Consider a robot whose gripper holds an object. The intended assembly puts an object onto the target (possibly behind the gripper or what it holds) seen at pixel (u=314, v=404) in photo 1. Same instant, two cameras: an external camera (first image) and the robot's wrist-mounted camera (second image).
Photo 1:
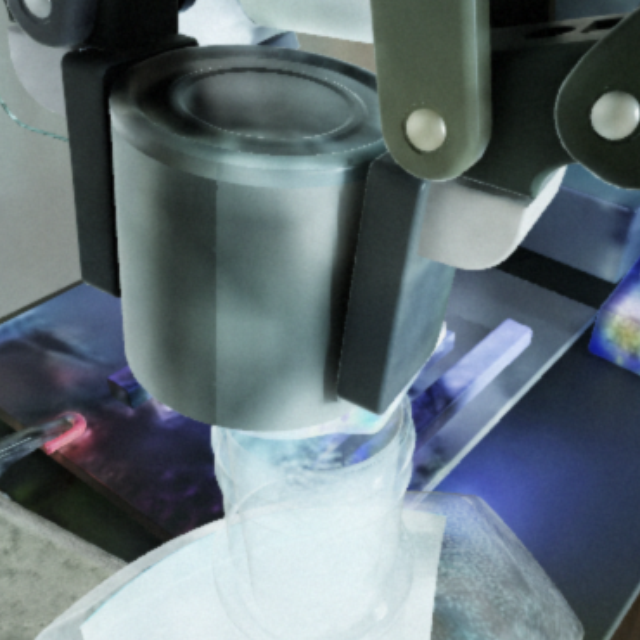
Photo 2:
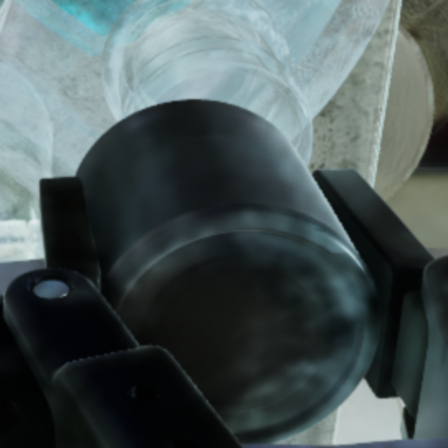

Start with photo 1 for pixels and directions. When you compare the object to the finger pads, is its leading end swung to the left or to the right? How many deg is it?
right, 1 deg
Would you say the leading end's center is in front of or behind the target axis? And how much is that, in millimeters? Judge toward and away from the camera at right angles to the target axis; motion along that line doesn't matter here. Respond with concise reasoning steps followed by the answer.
Photo 1: leading end at (260, 342), target at (314, 404)
Photo 2: leading end at (188, 206), target at (220, 149)
Let g be the gap along the axis, d the offset away from photo 1's camera, and s the offset to the right in photo 1
s ≈ -8.8 mm
In photo 1 it looks 10.1 mm out along the axis: 0.74 g + 0.67 d + 0.03 s = 10.1
In photo 2 it looks 8.0 mm out along the axis: 0.43 g - 0.88 d - 0.2 s = 8.0
Solving: g = 14.2 mm, d = -0.2 mm
So: in front, 0.2 mm
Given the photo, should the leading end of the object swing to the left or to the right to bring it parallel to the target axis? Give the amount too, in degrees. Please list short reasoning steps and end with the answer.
Leading end at (260, 342)
30 mm back along its center line: (266, 176)
If it were straight, that would be at (252, 175)
The difference has a component of 14.3 px to the right
At about 7.12 px/mm, that's 14.3 / 7.12 = 2.0 mm
Its rear end leans asin(2.0 / 30) = 4° that way, so its leading end points to the left
So: right, 4 deg
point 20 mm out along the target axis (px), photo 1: (314, 312)
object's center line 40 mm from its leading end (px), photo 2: (236, 331)
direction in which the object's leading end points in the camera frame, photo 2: [-0.01, -0.38, 0.92]
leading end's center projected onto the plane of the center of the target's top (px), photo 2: (180, 172)
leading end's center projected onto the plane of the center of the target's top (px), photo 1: (263, 406)
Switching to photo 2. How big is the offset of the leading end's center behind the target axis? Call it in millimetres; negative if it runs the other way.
2.5
